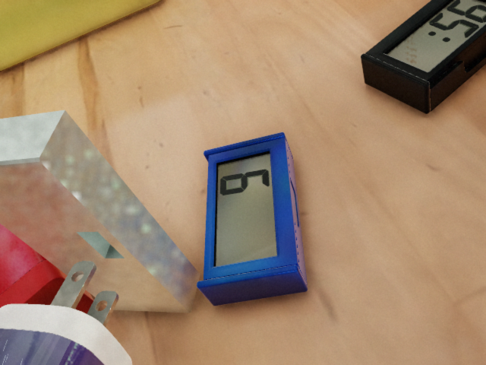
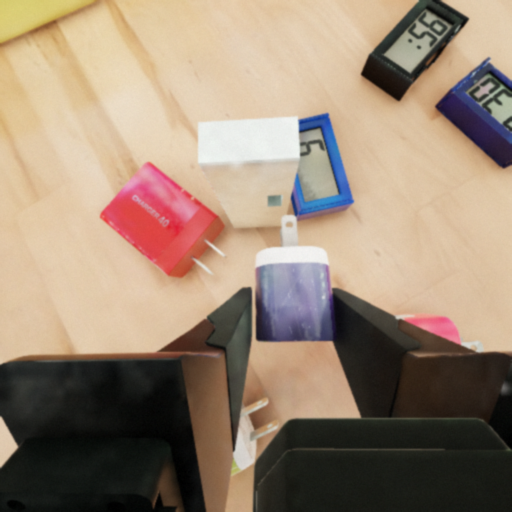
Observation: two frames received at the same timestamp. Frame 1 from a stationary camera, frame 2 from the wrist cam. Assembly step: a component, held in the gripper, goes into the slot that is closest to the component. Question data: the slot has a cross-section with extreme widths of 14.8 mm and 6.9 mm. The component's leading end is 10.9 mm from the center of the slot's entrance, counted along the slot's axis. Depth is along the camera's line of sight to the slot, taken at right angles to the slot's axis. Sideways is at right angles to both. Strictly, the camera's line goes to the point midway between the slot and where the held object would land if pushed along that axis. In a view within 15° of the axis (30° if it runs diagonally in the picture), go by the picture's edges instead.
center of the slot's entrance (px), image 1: [101, 245]
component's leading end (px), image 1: [99, 277]
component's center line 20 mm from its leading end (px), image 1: [61, 349]
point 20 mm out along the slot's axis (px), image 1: [74, 314]
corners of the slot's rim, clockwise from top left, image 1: [76, 232], [97, 231], [124, 258], [104, 258]
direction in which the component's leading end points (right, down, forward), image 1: [0.22, -0.68, 0.70]
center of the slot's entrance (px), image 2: [274, 201]
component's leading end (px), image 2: [287, 221]
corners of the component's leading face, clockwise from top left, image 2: [281, 214], [295, 214], [292, 228], [279, 228]
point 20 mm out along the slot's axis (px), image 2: [276, 243]
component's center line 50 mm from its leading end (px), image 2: [294, 337]
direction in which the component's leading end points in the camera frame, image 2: [-0.01, -0.95, 0.30]
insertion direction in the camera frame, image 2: [-0.03, -0.99, 0.14]
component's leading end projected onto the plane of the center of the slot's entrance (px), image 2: [286, 198]
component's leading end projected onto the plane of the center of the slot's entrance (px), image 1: [112, 241]
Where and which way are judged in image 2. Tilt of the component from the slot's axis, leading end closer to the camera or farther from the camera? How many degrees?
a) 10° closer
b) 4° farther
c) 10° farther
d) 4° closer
c
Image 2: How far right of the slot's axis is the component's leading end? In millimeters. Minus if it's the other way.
+5.4
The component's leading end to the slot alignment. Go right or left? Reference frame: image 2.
left
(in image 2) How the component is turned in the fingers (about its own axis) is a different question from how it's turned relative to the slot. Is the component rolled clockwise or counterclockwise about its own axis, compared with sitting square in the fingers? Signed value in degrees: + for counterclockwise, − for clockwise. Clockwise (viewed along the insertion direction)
0
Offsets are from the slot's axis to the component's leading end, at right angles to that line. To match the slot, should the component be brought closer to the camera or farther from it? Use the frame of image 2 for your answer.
Farther
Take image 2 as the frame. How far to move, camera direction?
2.0 mm away from the camera.
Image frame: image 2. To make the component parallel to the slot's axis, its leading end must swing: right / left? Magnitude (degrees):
0°
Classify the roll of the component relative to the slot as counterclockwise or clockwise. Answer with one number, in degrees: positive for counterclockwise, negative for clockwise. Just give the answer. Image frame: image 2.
-1
